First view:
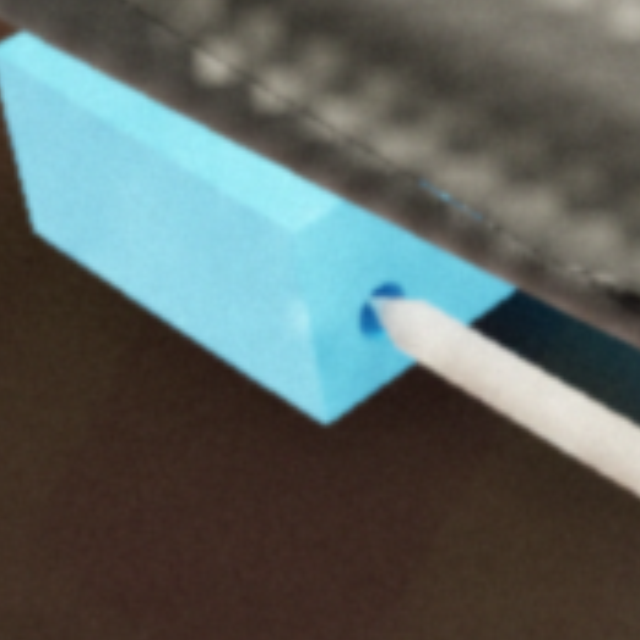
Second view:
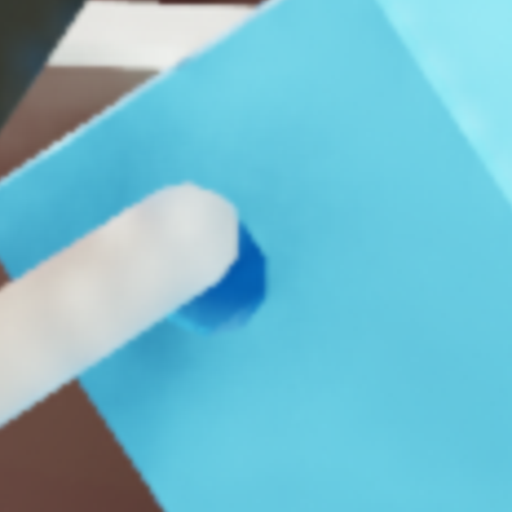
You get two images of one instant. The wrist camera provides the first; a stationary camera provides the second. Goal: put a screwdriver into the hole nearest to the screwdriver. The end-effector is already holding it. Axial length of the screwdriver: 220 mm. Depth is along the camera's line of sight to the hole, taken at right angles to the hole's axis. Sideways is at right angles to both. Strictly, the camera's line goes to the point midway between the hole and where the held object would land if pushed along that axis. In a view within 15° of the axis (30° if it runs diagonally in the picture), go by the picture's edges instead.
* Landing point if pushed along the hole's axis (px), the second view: [236, 204]
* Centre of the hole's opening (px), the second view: [206, 272]
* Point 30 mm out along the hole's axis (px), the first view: [627, 453]
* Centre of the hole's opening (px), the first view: [382, 311]
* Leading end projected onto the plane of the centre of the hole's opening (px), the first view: [363, 295]
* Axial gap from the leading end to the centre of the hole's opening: 0.1 mm

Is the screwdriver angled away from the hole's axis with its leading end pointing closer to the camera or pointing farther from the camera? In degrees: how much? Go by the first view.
Farther, 1 degree
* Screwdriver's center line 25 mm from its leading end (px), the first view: [563, 416]
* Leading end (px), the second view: [235, 205]

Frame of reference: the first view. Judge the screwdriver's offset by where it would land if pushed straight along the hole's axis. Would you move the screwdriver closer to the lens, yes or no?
No
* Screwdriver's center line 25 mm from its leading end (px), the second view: [32, 336]
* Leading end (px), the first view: [364, 296]
